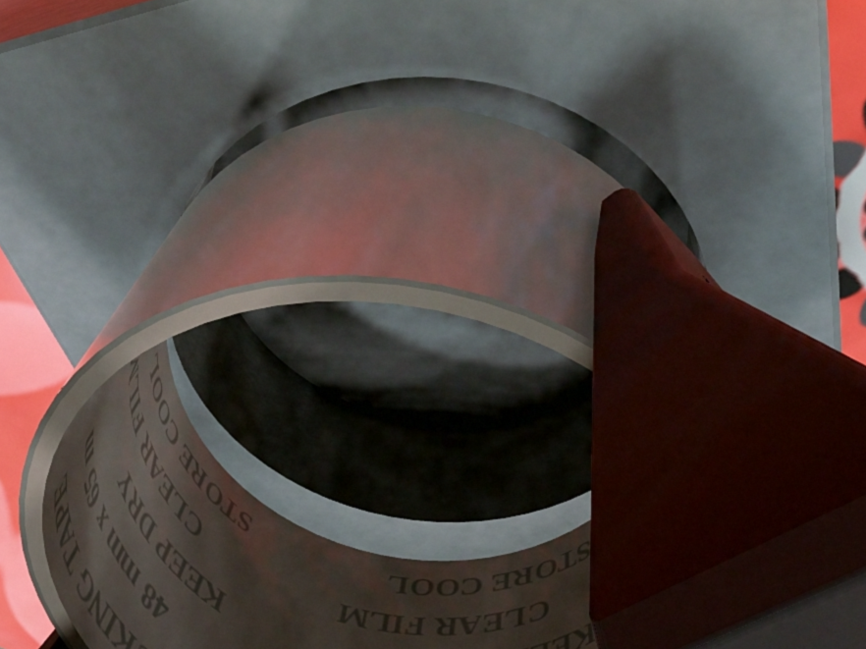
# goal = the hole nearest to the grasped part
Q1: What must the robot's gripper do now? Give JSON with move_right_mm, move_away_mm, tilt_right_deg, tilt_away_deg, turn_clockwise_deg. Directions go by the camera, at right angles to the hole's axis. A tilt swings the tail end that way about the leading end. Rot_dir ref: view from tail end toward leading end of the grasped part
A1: {"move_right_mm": 1.3, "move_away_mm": -0.8, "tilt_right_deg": 2, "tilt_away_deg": 4, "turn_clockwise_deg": 0}
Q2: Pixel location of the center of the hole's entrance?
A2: (431, 335)
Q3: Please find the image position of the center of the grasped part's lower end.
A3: (417, 373)
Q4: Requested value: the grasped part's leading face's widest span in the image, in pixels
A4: 556 px
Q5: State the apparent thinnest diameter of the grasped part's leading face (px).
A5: 459 px
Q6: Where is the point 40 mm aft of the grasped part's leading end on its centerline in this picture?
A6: (382, 565)
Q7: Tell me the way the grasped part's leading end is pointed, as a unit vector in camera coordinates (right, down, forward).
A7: [0.12, -0.55, 0.83]
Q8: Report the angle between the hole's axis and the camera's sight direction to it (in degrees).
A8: 37 degrees
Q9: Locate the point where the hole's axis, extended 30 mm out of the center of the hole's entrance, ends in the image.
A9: (414, 470)
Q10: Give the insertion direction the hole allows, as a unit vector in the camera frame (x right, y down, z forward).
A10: [0.10, -0.61, 0.79]
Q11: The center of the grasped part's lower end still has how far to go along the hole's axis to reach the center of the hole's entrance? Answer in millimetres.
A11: 8.8 mm
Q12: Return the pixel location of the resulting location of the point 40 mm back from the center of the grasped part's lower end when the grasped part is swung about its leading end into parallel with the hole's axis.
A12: (388, 584)
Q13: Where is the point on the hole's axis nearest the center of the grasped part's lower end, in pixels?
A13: (427, 370)
